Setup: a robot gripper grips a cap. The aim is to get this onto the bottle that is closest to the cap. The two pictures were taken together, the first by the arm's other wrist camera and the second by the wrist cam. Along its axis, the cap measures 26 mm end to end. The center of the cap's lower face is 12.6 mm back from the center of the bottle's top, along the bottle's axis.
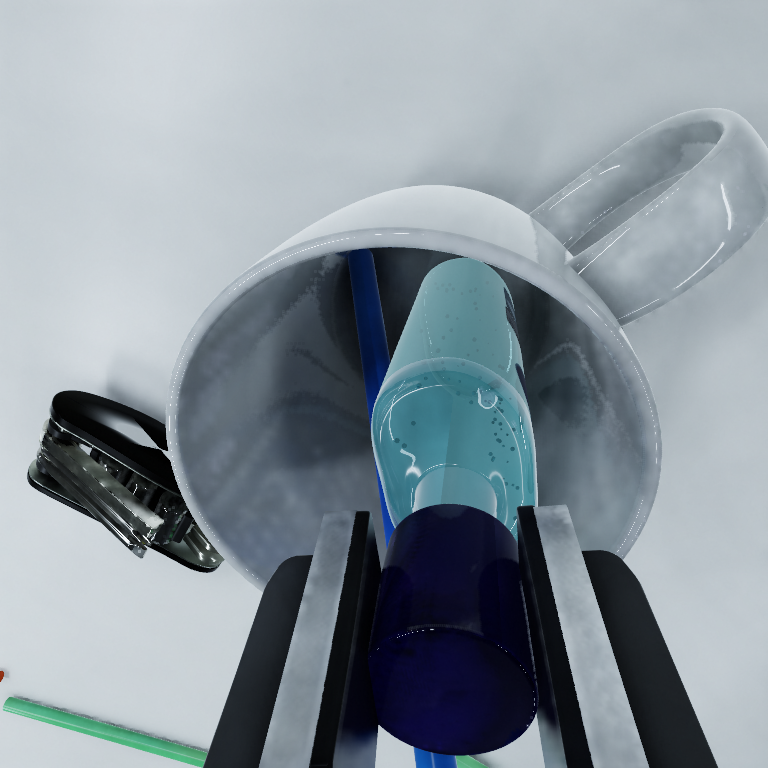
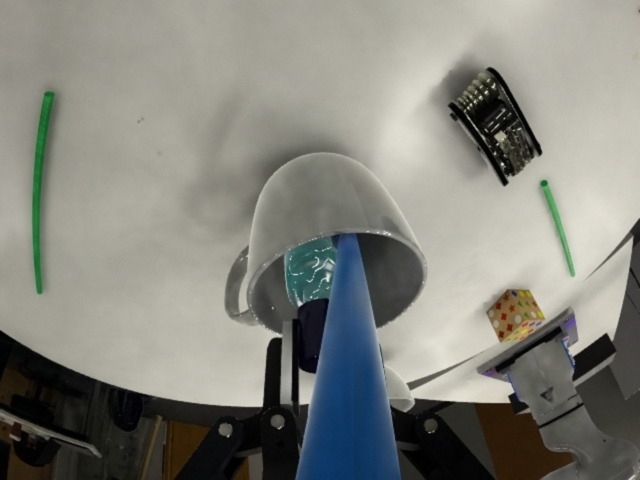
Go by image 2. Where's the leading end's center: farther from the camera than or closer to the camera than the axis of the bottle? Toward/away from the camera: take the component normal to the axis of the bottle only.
closer

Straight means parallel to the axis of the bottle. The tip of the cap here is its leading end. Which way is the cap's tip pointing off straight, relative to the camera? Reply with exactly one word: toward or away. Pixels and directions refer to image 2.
toward

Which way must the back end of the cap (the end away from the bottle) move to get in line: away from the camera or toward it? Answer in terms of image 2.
Toward it
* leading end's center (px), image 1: x=452, y=557
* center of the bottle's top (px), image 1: x=455, y=501
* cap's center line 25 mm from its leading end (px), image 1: x=446, y=688
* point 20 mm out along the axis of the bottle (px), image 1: x=448, y=582
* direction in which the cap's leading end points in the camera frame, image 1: [0.15, -0.39, 0.91]
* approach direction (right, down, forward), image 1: [0.17, -0.45, 0.88]
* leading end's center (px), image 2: x=321, y=311
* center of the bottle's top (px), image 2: x=318, y=291
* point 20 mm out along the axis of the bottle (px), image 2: x=323, y=327
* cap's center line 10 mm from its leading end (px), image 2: x=323, y=330
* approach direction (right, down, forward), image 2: [-0.12, -0.68, 0.73]
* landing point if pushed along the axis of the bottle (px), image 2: x=318, y=289
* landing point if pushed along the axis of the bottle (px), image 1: x=457, y=509

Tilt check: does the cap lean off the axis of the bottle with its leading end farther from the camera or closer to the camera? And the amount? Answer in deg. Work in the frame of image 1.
farther, 4.2°
